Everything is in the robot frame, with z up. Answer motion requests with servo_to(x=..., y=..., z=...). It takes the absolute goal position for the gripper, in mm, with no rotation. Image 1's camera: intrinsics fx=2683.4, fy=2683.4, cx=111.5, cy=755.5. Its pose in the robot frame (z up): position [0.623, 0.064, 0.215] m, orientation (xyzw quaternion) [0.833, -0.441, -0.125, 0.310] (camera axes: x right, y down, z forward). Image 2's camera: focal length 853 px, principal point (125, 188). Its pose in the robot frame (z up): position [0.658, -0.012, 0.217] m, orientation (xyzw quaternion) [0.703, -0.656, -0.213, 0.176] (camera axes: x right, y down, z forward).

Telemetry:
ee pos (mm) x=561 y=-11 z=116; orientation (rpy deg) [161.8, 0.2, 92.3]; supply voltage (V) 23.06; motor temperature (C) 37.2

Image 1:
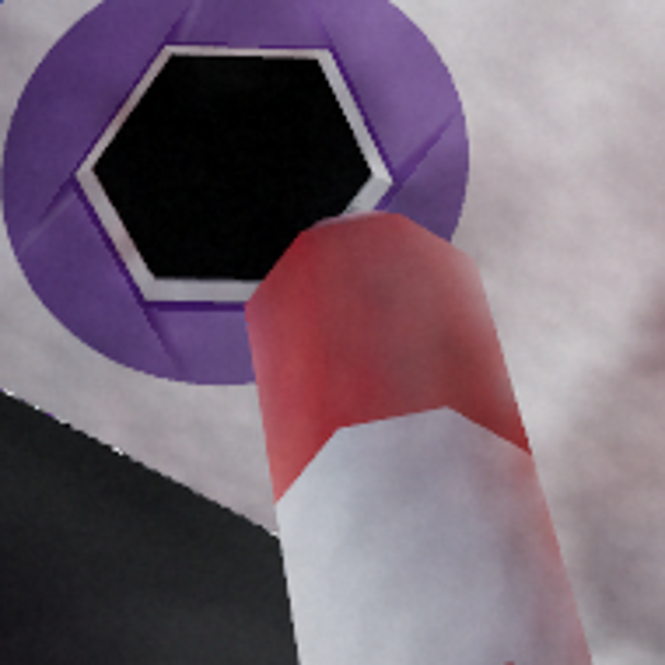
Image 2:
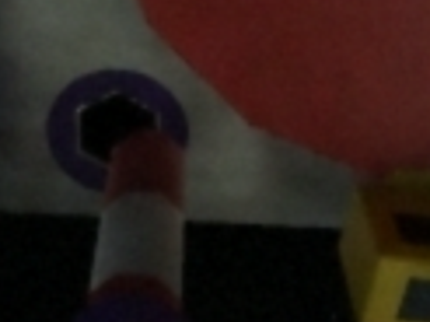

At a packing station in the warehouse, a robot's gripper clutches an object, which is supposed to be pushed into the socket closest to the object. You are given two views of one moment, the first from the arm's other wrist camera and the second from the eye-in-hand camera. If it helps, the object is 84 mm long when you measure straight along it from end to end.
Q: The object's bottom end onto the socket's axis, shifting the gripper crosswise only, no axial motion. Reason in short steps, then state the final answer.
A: Now at x=561 y=-11 z=116
Move by x=-2 y=8 z=0
x: 561 - 2 = 559
y: -11 + 8 = -3
z: 116 + 0 = 116
=> servo_to(x=559, y=-3, z=116)
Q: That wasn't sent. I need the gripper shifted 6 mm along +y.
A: servo_to(x=561, y=-5, z=116)
